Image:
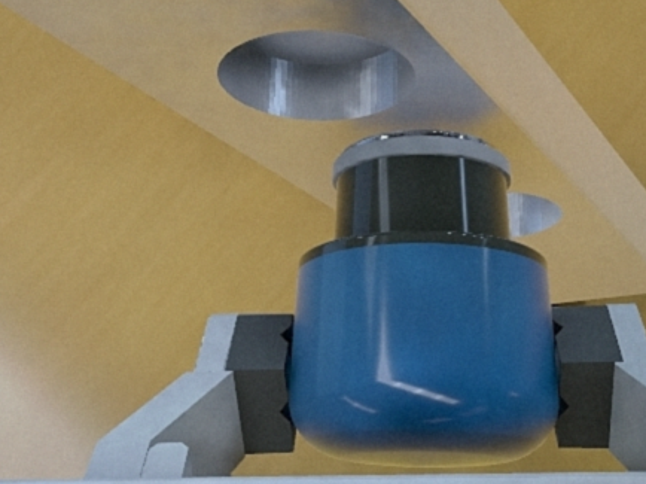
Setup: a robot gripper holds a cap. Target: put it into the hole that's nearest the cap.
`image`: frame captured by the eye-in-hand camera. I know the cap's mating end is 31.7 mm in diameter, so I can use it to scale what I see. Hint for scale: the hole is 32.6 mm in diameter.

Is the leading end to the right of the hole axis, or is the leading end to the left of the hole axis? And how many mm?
18 mm right
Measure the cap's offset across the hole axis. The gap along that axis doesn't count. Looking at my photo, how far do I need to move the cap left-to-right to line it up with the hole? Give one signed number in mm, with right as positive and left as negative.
-18 mm
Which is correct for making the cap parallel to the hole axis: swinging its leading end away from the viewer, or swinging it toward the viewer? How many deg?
1° away
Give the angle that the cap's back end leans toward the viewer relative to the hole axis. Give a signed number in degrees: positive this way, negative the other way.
-1
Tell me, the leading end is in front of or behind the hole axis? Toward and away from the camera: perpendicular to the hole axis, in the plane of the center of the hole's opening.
Behind
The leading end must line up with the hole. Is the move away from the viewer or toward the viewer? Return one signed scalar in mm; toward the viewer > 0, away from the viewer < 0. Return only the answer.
19
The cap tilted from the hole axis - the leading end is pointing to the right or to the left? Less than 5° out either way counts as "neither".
neither
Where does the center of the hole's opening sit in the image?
[316, 79]
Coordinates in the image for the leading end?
[421, 160]
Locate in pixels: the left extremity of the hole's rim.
[218, 78]
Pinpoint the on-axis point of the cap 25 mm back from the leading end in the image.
[421, 297]
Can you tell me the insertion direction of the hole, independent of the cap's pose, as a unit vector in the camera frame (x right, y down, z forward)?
[0.02, -0.92, 0.40]
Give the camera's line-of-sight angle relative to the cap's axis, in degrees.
69
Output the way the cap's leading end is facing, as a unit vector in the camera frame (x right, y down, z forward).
[0.02, -0.93, 0.38]
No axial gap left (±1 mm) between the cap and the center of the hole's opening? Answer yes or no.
No
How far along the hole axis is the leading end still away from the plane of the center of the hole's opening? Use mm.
6 mm
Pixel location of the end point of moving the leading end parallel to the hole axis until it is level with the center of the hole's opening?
[420, 128]
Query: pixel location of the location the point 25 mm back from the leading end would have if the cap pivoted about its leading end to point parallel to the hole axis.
[422, 296]
